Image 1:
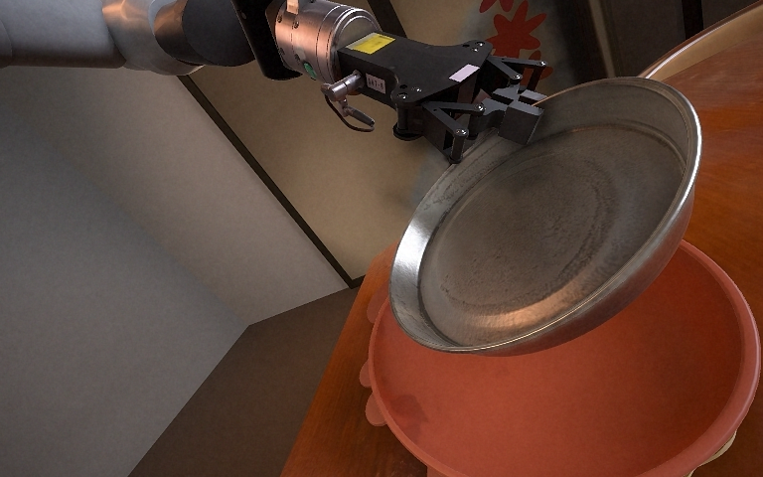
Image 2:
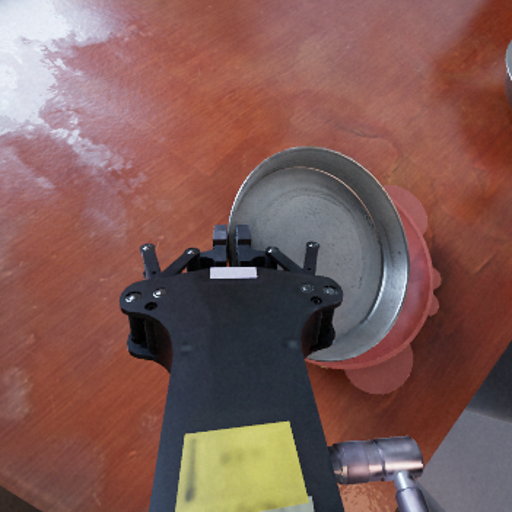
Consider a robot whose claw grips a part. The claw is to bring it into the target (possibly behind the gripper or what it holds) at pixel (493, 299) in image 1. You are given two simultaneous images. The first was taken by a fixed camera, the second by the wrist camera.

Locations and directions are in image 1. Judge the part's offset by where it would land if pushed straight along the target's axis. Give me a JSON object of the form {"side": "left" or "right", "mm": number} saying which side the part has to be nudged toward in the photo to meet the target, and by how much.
{"side": "left", "mm": 20.0}
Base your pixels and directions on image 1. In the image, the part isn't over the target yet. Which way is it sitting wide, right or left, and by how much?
Right, 20.0 mm
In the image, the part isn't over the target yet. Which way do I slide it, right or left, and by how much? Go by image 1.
Left, 20.0 mm
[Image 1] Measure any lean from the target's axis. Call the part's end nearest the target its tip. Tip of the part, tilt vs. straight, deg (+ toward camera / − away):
-7°
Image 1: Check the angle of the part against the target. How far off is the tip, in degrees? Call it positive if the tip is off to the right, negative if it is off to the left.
+18°
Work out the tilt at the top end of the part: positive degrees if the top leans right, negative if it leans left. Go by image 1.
-18°
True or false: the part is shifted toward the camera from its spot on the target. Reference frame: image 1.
False
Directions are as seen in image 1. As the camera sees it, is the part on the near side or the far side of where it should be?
the far side
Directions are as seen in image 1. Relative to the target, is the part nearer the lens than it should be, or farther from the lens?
Farther
